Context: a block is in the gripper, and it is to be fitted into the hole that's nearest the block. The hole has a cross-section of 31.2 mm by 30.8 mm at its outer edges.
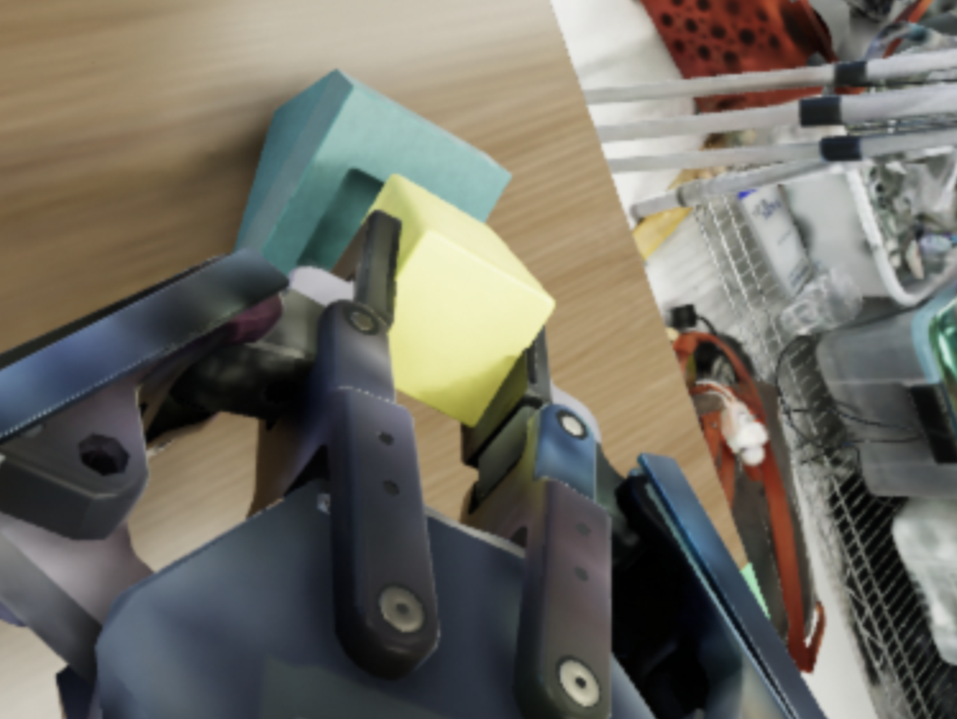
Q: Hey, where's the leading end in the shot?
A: (412, 253)
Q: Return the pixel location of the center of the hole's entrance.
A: (372, 242)
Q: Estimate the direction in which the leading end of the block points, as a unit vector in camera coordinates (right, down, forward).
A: [-0.15, -0.30, 0.94]
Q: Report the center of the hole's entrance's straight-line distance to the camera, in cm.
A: 26.5 cm
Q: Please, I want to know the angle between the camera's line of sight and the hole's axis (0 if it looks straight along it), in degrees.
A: 21
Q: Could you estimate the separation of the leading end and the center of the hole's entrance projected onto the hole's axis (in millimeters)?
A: 25
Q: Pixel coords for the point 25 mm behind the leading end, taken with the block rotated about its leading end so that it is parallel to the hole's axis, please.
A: (438, 290)
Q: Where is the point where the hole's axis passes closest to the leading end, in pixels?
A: (391, 274)
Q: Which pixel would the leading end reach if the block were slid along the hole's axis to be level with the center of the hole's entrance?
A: (391, 222)
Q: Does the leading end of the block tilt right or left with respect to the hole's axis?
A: right
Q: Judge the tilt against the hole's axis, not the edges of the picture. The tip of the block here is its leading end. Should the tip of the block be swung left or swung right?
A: It should be swung left.
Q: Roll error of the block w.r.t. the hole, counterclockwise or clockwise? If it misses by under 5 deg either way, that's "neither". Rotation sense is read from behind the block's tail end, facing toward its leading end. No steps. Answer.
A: neither
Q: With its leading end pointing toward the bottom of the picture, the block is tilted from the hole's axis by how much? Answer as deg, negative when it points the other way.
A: 5
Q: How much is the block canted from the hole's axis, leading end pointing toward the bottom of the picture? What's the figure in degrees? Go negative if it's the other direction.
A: 5
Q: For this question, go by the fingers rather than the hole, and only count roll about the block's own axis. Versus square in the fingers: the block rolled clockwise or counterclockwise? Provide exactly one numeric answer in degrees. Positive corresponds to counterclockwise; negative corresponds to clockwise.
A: -1
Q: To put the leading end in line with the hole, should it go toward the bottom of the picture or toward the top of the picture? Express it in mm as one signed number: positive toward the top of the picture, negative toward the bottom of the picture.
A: -5
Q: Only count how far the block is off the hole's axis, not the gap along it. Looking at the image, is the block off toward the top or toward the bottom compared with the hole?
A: It's off toward the top of the image.
